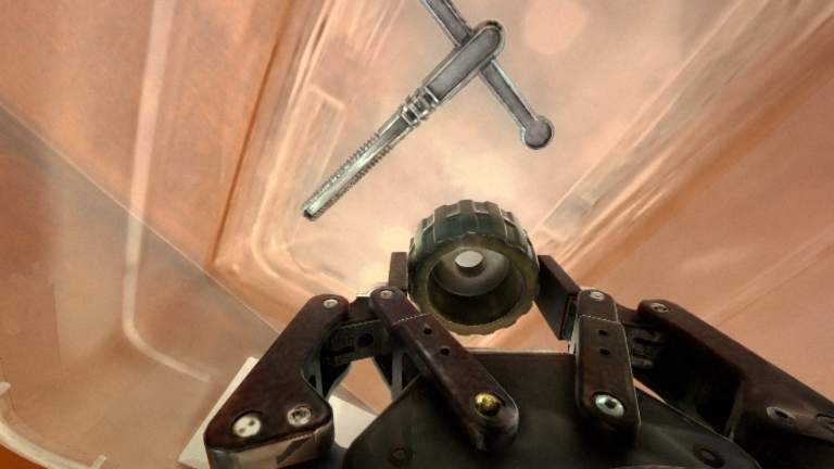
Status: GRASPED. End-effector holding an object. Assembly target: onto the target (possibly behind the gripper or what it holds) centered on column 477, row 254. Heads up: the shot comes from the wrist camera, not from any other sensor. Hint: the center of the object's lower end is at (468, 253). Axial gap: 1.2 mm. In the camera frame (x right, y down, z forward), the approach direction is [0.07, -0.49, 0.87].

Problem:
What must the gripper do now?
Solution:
Shift the object 4.7 mm to the right and 1.7 mm further from the camera. Then push it straight on.
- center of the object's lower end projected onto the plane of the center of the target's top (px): (468, 252)
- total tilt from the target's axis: 1 degree
